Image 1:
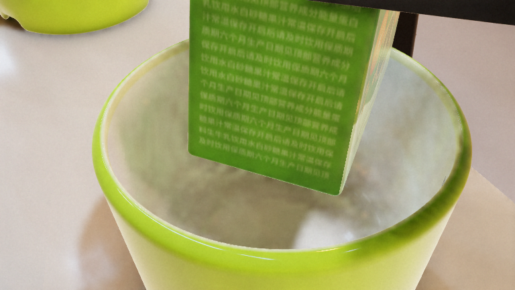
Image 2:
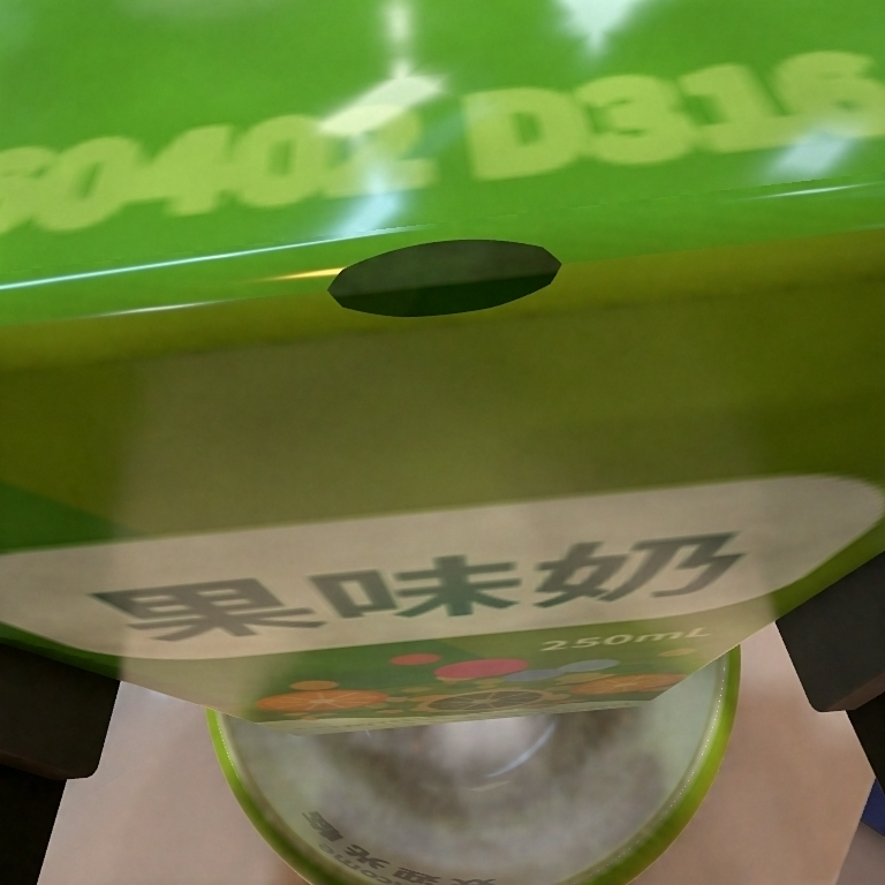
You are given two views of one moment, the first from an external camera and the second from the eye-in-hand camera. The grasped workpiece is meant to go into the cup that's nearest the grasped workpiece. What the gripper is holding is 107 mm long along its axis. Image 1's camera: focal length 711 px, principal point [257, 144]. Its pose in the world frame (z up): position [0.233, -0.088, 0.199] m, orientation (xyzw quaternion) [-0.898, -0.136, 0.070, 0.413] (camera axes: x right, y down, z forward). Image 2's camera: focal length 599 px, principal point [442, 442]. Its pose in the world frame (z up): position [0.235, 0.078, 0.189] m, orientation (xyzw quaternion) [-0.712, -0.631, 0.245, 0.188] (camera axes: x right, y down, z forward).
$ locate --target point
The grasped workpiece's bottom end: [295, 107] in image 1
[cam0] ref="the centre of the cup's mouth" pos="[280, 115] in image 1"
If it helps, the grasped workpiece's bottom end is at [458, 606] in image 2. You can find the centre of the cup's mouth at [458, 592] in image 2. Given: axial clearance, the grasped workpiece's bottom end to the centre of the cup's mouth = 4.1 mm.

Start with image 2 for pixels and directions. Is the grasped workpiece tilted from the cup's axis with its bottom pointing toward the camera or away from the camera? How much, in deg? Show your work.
Bottom at [458, 606]
50 mm back along its center line: [437, 498]
If it were straight, that would be at [424, 471]
The difference has a component of 28.6 px toward the camera
At about 6.57 px/mm, that's 28.6 / 6.57 = 4.4 mm
Its rear end leans asin(4.4 / 50) = 5° that way, so its bottom points away from the camera
=> Away, 5°

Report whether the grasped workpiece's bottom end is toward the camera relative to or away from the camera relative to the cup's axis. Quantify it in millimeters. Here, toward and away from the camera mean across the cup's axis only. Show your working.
Image 2: bottom at [458, 606], cup at [458, 592]
Image 1: bottom at [295, 107], cup at [280, 115]
Let g be the gap along the axis, d the offset away from image 2's camera, and s the offset to the right in image 2
s ≈ -0.6 mm
In image 2 it looks -2.7 mm out along the axis: 0.37 g + 0.93 d + 0.01 s = -2.7
In image 1 it looks 2.5 mm out along the axis: 0.79 g + 0.09 d + 0.61 s = 2.5
Solving: g = 4.1 mm, d = -4.5 mm
=> Toward, 4.5 mm

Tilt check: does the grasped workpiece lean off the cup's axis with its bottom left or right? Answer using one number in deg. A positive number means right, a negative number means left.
-1

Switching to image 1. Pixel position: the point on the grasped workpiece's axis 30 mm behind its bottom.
[308, 16]

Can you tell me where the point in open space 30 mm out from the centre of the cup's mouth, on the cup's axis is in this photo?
[281, 27]

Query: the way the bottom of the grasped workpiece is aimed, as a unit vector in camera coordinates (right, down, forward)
[-0.08, 0.76, 0.65]

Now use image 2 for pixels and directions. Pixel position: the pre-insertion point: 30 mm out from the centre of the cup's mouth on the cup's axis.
[441, 525]

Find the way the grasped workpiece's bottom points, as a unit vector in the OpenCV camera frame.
[0.08, 0.51, 0.86]

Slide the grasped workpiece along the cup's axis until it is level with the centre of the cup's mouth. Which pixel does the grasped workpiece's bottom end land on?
[460, 613]

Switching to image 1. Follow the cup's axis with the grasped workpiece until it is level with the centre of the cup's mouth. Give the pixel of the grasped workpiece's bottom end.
[295, 118]

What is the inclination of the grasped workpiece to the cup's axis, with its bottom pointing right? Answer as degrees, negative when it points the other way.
-5

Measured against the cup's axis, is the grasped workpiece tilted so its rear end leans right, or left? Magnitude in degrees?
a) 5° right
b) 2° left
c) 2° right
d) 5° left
a
